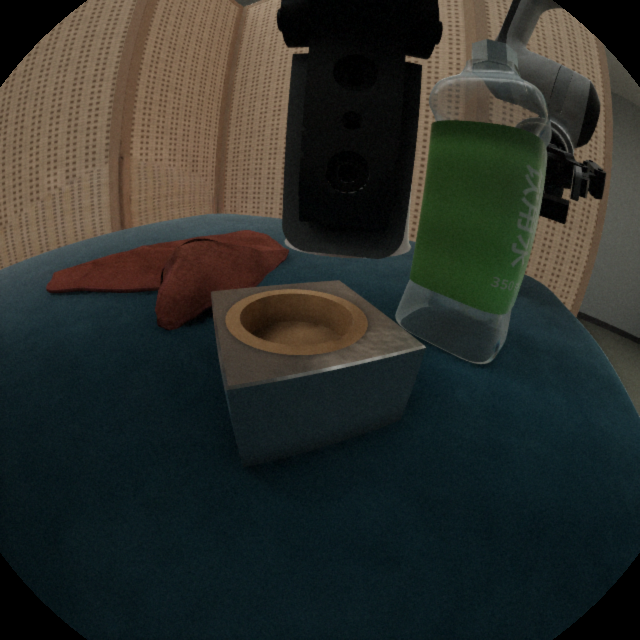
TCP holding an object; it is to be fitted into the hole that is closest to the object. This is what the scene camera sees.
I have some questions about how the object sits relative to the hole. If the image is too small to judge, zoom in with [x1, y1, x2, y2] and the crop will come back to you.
[150, 130, 480, 460]
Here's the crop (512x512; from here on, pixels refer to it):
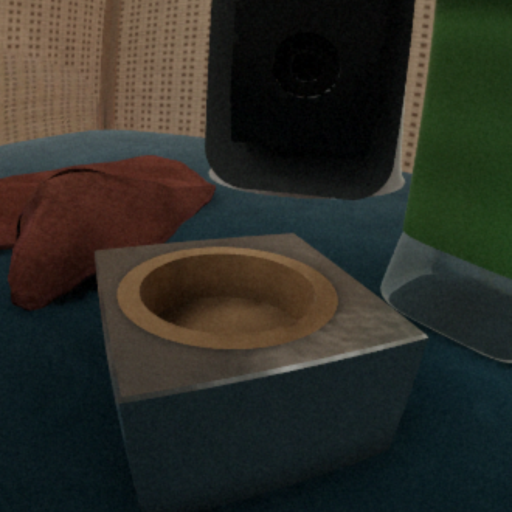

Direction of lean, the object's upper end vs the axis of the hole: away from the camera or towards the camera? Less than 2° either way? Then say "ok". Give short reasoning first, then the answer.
If it were straight, the object would be seen about 80° from end-on
It's seen about 77° from end-on
Its upper end leans 80 - 77 = 3° towards the camera, so its bottom points away from the camera
So: towards

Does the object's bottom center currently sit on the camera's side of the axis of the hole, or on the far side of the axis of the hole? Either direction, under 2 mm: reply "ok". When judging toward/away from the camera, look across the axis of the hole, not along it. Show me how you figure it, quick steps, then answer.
Bottom at [307, 170], hole at [228, 286]
Gap along the axis ≈ 23.6 mm
Pushed straight in, it lands at [293, 295]
Its miss has a component of 3.2 px towards the camera
Scale that way ≈ 2.4 px/mm
Offset = 3.2 / 2.4 = 1.3 mm
So: ok

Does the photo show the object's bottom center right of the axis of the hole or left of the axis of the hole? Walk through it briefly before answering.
Bottom at [307, 170], hole at [228, 286]
Gap along the axis ≈ 23.6 mm
Pushed straight in, it lands at [293, 295]
Its miss has a component of 65.4 px right
Scale that way ≈ 5.28 px/mm
Offset = 65.4 / 5.28 = 12.4 mm
So: right

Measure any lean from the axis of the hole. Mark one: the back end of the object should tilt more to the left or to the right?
right

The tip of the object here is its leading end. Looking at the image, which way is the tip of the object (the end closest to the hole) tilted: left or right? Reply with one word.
right
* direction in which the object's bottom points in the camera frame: [0.00, 0.86, 0.50]
